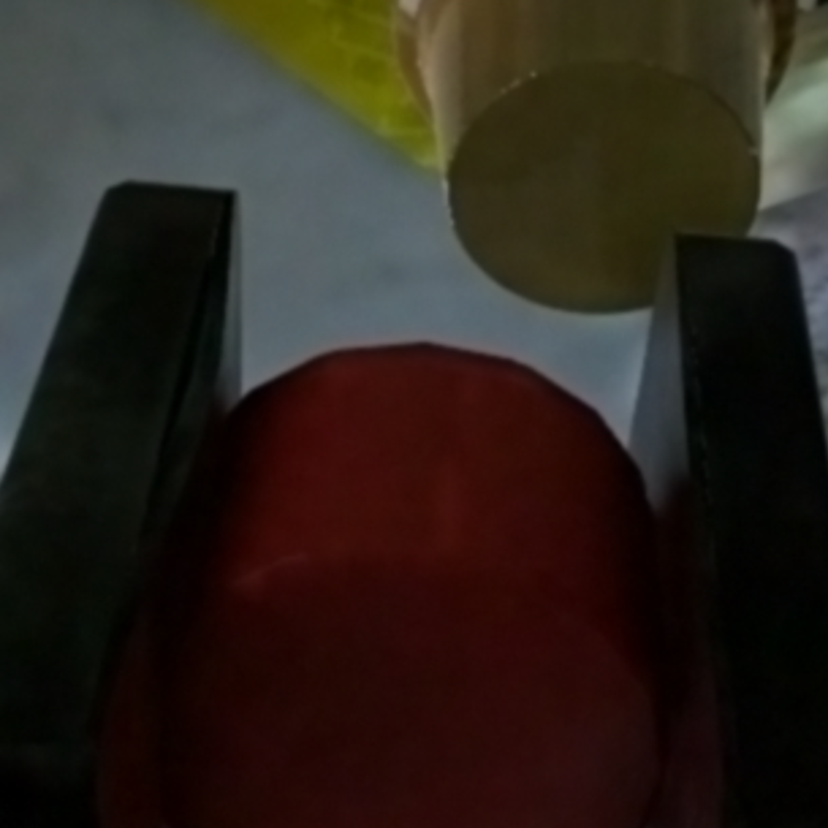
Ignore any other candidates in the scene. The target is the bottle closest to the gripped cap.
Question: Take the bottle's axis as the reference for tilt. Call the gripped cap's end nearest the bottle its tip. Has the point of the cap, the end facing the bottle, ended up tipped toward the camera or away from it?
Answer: Away from it

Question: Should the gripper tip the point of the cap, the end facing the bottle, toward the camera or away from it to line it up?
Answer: Toward the camera

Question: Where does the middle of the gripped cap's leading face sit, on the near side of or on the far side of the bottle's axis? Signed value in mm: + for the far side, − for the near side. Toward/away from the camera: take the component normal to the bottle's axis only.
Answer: 5

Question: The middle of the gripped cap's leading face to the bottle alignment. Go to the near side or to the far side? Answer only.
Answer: near side
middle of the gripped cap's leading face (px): [417, 533]
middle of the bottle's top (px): [602, 194]
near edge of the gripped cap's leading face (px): [412, 339]
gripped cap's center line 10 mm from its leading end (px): [406, 680]
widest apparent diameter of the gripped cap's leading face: 469 px
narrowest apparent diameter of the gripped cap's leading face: 359 px
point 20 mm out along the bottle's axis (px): [613, 435]
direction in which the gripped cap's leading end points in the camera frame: [0.01, -0.55, 0.83]

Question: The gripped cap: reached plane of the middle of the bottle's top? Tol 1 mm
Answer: no
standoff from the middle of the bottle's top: 22 mm
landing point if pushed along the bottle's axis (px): [435, 259]
